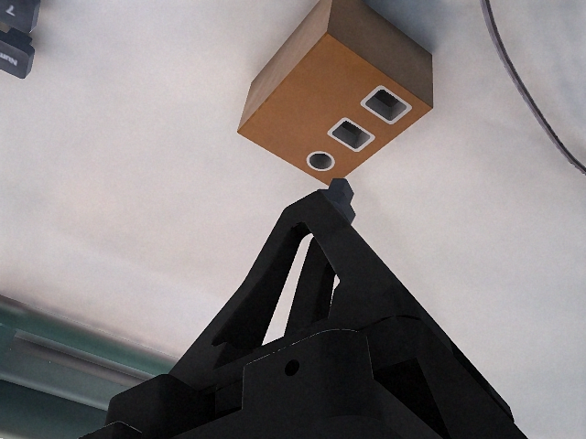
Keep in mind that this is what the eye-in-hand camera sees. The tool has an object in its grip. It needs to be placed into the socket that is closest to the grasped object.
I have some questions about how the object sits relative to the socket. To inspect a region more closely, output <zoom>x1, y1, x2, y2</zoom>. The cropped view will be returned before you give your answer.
<zoom>280, 100, 410, 230</zoom>
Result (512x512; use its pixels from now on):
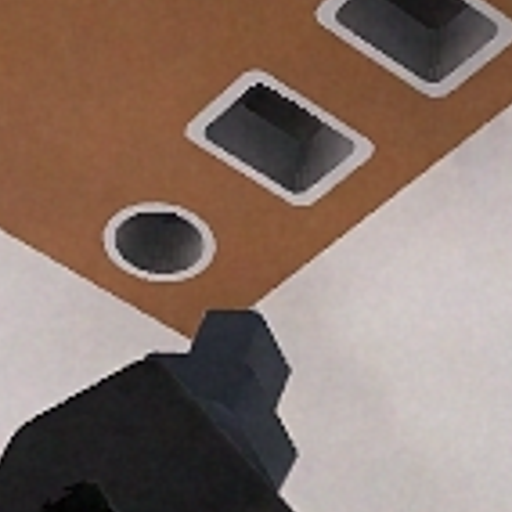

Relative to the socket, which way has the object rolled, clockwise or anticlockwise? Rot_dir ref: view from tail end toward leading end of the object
Clockwise

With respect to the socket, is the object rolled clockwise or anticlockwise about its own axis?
Clockwise

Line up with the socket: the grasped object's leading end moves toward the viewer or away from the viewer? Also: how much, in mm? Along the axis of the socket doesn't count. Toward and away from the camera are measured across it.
4 mm toward

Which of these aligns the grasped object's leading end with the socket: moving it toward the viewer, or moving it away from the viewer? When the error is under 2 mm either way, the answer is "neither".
Toward

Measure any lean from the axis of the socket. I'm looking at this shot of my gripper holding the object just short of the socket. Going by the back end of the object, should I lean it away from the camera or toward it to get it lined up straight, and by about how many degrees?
Toward the camera, 6°

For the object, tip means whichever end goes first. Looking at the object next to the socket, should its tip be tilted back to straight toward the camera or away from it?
Its tip should be tilted back away from the camera.

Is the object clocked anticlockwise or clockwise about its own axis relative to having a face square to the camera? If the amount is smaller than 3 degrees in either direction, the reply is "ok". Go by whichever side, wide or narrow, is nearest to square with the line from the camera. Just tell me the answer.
Anticlockwise

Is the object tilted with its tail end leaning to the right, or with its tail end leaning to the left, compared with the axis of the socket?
Left

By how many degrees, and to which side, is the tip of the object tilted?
13° to the right
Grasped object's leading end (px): [248, 342]
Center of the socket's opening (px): [279, 140]
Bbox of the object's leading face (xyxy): [202, 309, 294, 374]
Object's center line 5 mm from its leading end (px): [229, 388]
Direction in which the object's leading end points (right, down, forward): [0.36, -0.80, 0.47]
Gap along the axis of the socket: 20 mm
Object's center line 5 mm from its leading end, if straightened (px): [243, 386]
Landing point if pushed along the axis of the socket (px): [267, 175]
